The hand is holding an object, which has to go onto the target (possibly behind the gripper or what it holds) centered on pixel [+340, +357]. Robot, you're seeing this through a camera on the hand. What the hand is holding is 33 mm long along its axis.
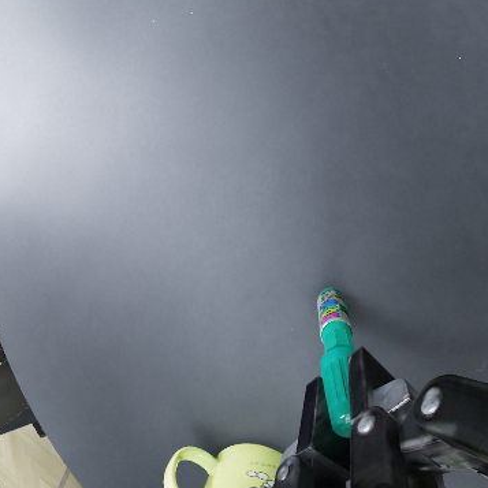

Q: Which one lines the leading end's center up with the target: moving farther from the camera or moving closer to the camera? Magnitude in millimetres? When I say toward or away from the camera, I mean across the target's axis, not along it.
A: closer, 0.4 mm

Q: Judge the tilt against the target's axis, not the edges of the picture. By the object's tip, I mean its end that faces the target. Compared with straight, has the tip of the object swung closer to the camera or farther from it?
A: closer

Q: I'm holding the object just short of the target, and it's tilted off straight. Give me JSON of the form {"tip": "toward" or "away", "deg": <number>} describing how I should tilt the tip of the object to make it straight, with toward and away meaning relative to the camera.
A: {"tip": "away", "deg": 22.2}

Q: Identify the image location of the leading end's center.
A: (341, 362)

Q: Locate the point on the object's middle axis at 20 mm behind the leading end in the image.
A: (348, 400)

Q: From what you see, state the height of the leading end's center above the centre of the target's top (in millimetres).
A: 3.7 mm

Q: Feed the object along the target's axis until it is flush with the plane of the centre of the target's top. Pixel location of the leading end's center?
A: (340, 358)

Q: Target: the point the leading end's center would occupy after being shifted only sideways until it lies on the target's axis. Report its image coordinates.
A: (341, 361)
